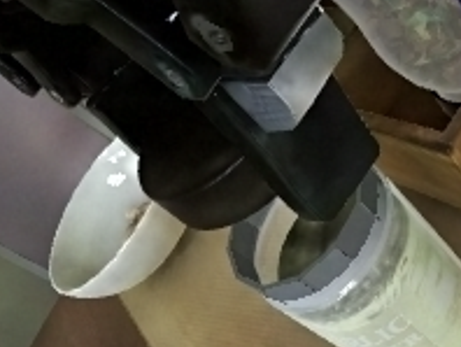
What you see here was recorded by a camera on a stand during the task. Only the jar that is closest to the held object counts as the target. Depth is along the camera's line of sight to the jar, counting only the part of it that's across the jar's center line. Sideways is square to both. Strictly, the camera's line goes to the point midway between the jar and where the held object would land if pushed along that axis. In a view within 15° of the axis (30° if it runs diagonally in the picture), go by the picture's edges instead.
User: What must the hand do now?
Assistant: Tilt the held object's back end 3° down in the image, pivoting on its leading end. Move the held object 7.6 mm down in the image. Then push it straight on.
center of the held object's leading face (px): (248, 136)
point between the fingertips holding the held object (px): (271, 178)
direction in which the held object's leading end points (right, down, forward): [0.58, 0.45, 0.68]
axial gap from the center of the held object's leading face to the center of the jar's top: 23.0 mm
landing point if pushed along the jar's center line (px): (308, 186)
